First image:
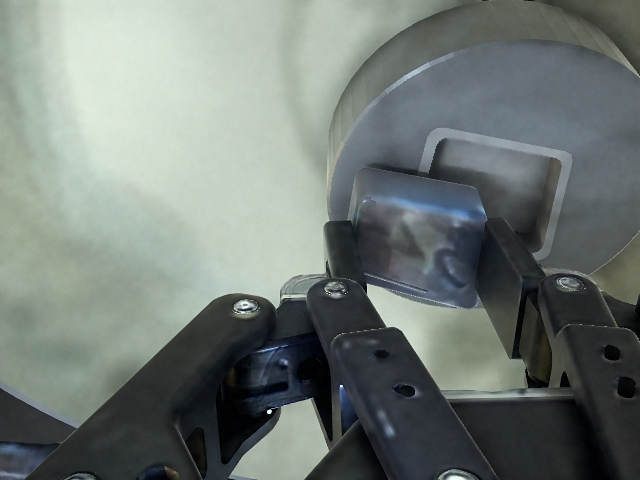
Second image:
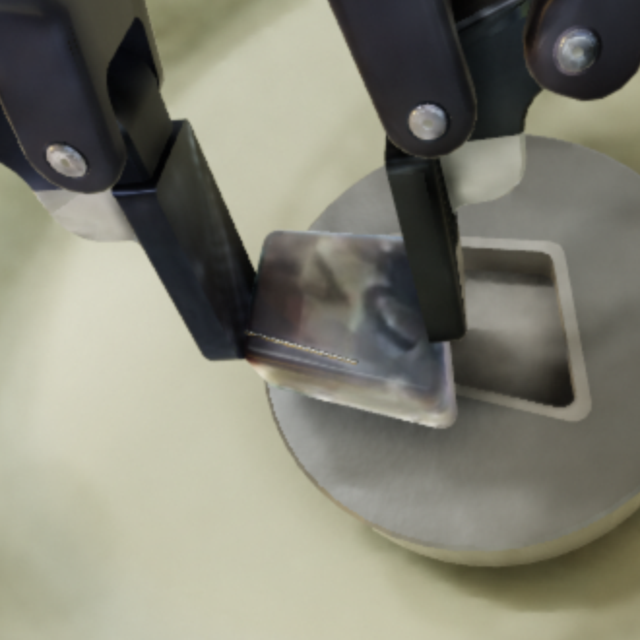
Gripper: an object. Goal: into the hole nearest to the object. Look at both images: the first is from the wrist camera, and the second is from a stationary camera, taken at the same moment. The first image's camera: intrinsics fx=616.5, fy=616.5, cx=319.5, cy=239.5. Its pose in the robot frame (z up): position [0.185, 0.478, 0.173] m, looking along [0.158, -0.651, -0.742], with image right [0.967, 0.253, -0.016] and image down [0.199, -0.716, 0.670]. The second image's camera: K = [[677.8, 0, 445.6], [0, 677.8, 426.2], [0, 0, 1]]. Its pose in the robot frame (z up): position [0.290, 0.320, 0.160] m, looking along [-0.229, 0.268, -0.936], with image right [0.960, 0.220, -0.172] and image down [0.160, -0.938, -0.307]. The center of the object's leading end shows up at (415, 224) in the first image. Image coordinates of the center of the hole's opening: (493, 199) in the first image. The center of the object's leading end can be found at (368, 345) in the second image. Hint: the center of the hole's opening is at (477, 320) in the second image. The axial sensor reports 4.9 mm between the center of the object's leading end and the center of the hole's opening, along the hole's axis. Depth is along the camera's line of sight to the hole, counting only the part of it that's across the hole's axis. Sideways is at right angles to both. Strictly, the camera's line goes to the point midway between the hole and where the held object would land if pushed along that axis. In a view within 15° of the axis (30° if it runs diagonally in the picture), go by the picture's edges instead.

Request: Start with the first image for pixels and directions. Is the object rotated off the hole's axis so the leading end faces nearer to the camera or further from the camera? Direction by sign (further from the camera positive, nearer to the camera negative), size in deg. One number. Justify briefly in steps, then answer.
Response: Leading end at (415, 224)
10 mm back along its center line: (419, 246)
If it were straight, that would be at (418, 247)
The difference has a component of 1.3 px nearer to the camera
At about 2.6 px/mm, that's 1.3 / 2.6 = 0.5 mm
Its back end leans asin(0.5 / 10) = 3° that way, so its leading end points further from the camera
=> 3
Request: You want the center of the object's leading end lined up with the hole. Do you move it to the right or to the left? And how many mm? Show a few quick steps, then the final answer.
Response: Leading end at (415, 224), hole at (493, 199)
Gap along the axis ≈ 4.9 mm
Pushed straight in, it lands at (413, 213)
Its miss has a component of 80.4 px to the left
Scale that way ≈ 3.46 px/mm
Offset = 80.4 / 3.46 = 23.2 mm
=> Right, 23.2 mm
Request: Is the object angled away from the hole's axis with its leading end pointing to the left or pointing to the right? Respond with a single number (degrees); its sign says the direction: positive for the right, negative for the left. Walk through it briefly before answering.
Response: Leading end at (415, 224)
10 mm back along its center line: (419, 246)
If it were straight, that would be at (418, 247)
The difference has a component of 1.0 px to the right
At about 3.59 px/mm, that's 1.0 / 3.59 = 0.3 mm
Its back end leans asin(0.3 / 10) = 2° that way, so its leading end points to the left
=> -2
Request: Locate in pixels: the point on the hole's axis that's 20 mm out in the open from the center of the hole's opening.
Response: (507, 246)
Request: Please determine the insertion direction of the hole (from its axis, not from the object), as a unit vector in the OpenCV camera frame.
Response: [0.02, -0.67, 0.74]
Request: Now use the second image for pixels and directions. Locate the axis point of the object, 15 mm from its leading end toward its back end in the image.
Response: (347, 307)
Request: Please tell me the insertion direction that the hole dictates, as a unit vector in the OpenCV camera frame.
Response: [0.17, 0.31, 0.94]
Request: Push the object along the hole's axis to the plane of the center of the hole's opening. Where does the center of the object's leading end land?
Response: (374, 354)
